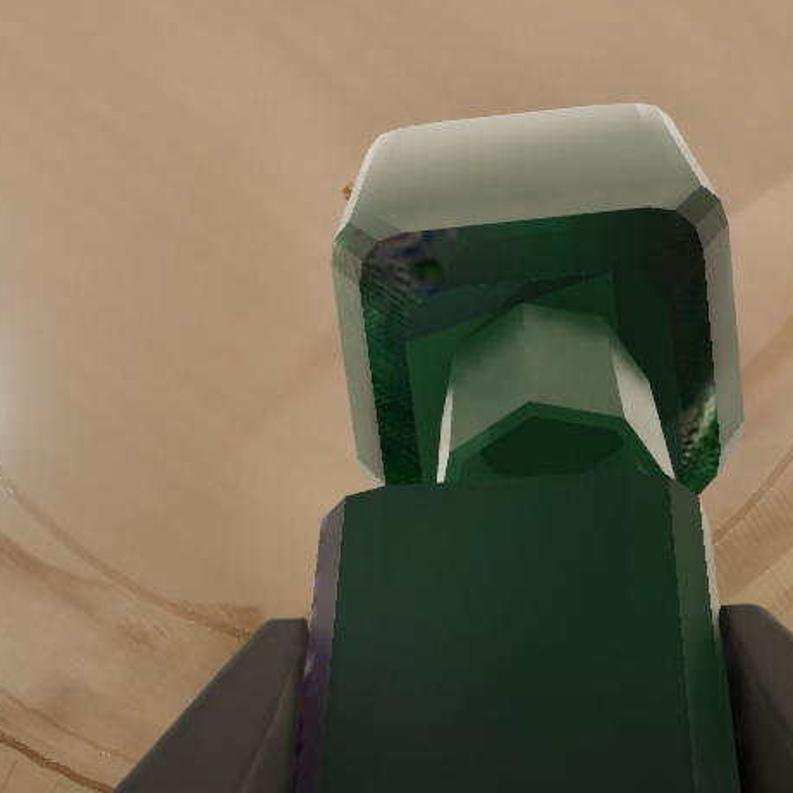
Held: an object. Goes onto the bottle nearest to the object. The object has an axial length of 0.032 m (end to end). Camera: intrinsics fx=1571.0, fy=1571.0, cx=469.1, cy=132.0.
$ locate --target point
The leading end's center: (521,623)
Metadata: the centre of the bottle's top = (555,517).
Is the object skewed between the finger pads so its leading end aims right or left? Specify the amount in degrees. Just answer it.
Right, 1.9 degrees

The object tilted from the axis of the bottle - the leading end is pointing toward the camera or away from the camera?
Toward

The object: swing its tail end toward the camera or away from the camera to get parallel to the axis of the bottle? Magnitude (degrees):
Toward, 14.1 degrees

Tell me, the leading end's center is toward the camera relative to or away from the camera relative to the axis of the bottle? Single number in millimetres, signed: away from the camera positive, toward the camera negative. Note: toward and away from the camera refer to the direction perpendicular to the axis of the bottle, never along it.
-3.9

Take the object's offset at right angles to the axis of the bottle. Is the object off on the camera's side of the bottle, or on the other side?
the camera's side

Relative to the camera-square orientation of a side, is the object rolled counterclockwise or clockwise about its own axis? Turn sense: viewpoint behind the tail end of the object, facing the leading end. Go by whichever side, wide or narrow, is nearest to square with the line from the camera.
Counterclockwise

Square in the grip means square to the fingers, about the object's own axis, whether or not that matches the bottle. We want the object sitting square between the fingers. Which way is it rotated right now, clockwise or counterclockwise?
Right now it's rotated counterclockwise, by 3.9°.

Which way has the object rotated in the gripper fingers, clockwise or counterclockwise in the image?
Counterclockwise

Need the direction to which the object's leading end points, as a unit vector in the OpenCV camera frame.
[0.02, -0.44, 0.90]

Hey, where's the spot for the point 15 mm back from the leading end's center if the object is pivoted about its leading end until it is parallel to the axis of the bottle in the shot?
(525,734)

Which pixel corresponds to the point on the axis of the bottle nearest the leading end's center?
(568,665)

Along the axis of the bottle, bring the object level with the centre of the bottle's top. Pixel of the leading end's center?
(516,481)
